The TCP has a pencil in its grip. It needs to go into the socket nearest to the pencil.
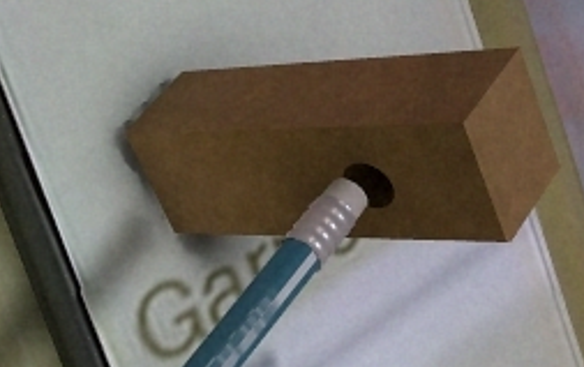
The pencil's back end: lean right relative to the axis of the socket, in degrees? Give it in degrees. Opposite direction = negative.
-1
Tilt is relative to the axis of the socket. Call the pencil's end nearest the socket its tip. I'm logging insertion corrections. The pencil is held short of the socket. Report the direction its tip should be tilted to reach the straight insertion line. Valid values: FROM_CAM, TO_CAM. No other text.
FROM_CAM
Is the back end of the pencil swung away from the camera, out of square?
Yes
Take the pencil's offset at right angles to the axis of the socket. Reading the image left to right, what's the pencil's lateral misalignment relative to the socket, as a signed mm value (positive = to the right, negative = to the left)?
-2 mm
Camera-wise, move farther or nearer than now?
Farther
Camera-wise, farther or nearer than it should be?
Nearer
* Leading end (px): [351, 192]
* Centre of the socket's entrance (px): [368, 185]
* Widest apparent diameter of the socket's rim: 56 px
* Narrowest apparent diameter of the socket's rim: 38 px
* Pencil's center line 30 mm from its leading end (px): [248, 321]
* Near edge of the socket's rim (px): [380, 170]
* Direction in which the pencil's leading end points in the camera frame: [0.59, -0.66, 0.46]
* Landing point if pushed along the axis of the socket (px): [364, 174]
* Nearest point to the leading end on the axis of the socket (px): [355, 202]
